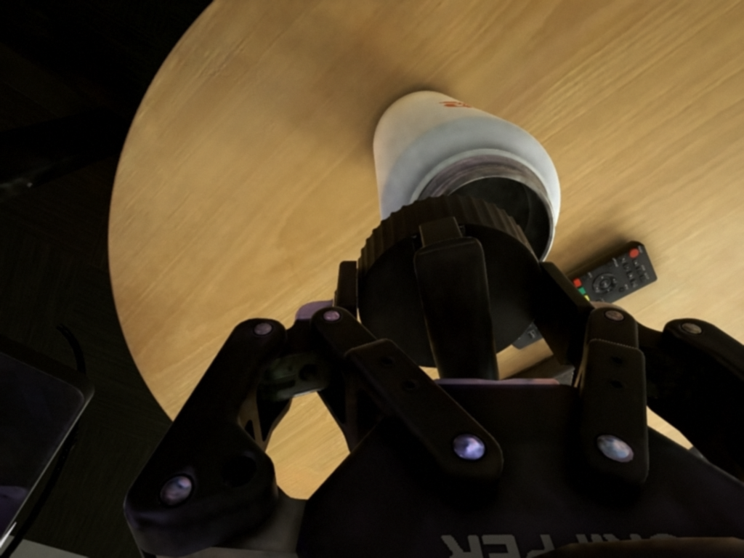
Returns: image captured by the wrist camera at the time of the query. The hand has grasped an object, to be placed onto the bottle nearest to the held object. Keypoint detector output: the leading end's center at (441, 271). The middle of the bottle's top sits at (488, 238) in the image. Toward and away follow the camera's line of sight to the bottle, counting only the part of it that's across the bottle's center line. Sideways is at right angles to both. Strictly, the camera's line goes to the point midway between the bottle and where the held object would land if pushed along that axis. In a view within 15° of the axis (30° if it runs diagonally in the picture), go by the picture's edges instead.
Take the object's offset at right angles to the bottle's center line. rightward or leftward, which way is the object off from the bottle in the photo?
leftward
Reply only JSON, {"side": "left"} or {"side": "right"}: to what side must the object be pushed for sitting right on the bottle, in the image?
{"side": "right"}
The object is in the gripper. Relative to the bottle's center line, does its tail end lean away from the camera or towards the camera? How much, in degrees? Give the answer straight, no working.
Away, 8 degrees
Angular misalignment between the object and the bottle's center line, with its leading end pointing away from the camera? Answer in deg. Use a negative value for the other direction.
-8
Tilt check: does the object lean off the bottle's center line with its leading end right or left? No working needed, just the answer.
Right
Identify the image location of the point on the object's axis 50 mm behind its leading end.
(465, 365)
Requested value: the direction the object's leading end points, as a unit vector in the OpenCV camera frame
[-0.02, -0.59, 0.80]
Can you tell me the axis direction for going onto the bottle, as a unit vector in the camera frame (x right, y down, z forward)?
[-0.02, -0.46, 0.89]
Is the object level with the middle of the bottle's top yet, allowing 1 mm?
No
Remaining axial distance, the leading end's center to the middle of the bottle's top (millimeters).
16.7 mm
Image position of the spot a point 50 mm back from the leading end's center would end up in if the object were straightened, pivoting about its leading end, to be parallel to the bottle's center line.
(468, 345)
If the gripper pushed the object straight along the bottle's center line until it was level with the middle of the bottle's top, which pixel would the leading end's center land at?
(435, 255)
